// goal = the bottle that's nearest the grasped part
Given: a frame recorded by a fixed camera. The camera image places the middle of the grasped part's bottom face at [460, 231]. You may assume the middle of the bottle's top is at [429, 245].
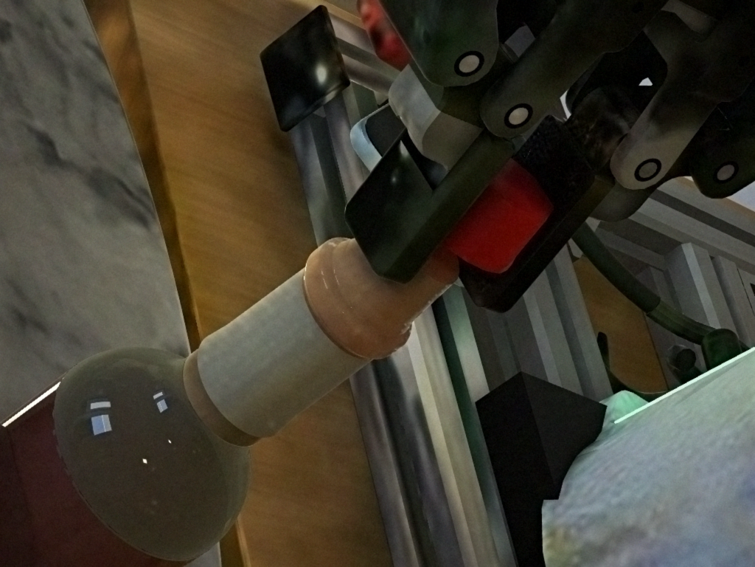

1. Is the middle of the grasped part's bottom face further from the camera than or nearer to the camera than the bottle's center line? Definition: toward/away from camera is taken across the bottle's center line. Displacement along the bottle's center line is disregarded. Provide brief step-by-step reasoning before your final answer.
Leading end at [460, 231], bottle at [429, 245]
Gap along the axis ≈ 6.3 mm
Pushed straight on, it lands at [437, 248]
Its miss has a component of 5.3 px further from the camera
Scale that way ≈ 2.34 px/mm
Offset = 5.3 / 2.34 = 2.3 mm
Answer: Further
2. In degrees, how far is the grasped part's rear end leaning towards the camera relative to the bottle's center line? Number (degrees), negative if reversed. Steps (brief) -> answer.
If it were straight, the grasped part would be seen about 63° from end-on
It's seen about 70° from end-on
Its rear end leans 70 - 63 = 7° further from the camera, so its leading end points nearer to the camera
Answer: -7
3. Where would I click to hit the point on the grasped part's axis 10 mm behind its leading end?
[490, 194]
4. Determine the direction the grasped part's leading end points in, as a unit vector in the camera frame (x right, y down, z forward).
[-0.58, 0.72, 0.38]
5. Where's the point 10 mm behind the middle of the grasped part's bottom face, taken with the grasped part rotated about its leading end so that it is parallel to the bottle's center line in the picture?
[496, 205]
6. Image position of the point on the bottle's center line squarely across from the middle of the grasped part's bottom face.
[452, 229]
